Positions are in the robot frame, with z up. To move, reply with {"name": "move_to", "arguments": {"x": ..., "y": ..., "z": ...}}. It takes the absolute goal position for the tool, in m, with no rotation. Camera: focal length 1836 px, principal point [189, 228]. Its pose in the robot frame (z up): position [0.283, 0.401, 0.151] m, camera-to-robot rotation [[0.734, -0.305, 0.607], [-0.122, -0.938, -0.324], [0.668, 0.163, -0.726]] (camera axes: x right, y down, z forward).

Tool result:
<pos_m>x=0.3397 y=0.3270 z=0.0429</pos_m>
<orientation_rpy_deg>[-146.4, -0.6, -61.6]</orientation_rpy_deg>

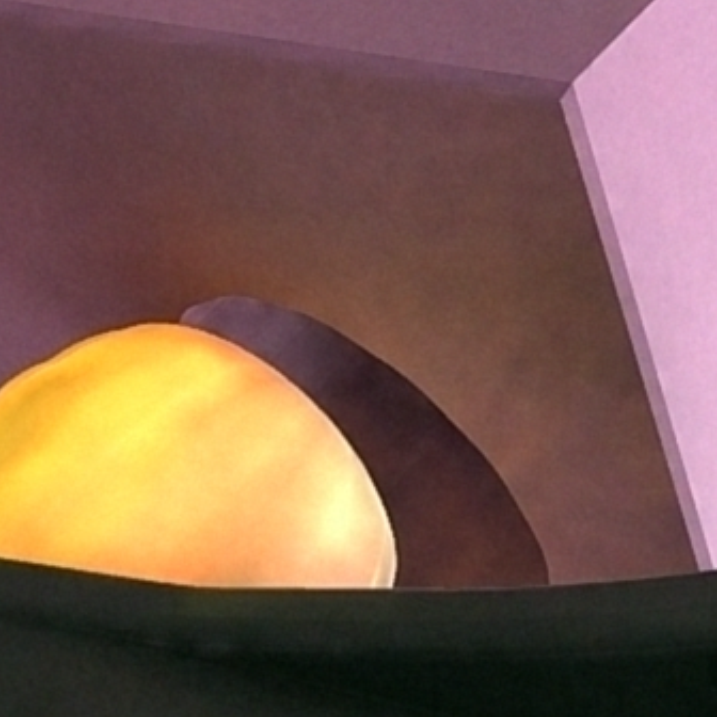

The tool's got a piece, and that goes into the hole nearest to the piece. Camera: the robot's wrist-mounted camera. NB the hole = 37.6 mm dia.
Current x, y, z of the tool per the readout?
x=0.3397 y=0.3270 z=0.0429

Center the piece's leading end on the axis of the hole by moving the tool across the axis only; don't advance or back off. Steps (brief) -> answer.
Now at x=0.3397 y=0.3270 z=0.0429
Move by x=0.0035 y=-0.0098 z=-0.0014
x: 0.3397 + 0.0035 = 0.3432
y: 0.3270 - 0.0098 = 0.3172
z: 0.0429 - 0.0014 = 0.0415
Answer: {"name": "move_to", "arguments": {"x": 0.3432, "y": 0.3172, "z": 0.0415}}

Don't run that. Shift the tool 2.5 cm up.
{"name": "move_to", "arguments": {"x": 0.3397, "y": 0.3270, "z": 0.0679}}
